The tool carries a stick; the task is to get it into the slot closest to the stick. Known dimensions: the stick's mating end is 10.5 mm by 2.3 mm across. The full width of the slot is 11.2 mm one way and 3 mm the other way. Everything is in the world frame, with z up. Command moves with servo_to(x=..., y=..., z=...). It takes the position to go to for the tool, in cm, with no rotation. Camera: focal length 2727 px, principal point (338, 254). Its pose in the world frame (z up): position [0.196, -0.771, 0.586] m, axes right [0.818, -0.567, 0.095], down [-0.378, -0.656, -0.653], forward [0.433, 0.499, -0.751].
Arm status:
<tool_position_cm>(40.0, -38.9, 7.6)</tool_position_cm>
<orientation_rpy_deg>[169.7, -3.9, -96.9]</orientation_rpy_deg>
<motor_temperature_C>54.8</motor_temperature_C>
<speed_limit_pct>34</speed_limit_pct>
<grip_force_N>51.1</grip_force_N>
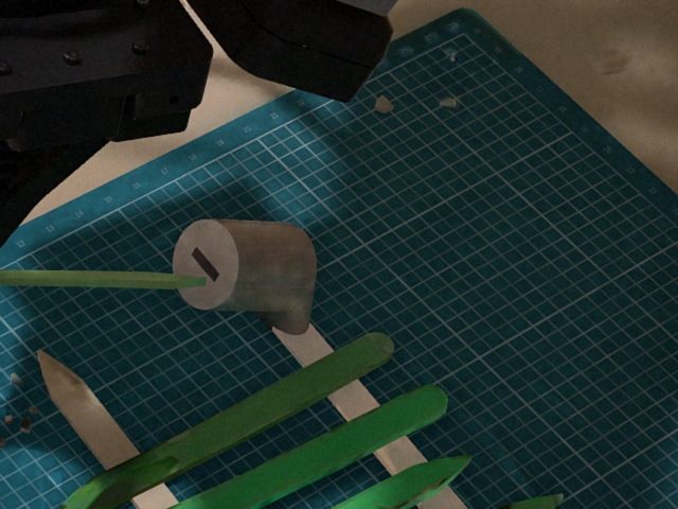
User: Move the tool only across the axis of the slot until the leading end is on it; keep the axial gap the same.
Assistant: servo_to(x=40.1, y=-38.5, z=7.8)
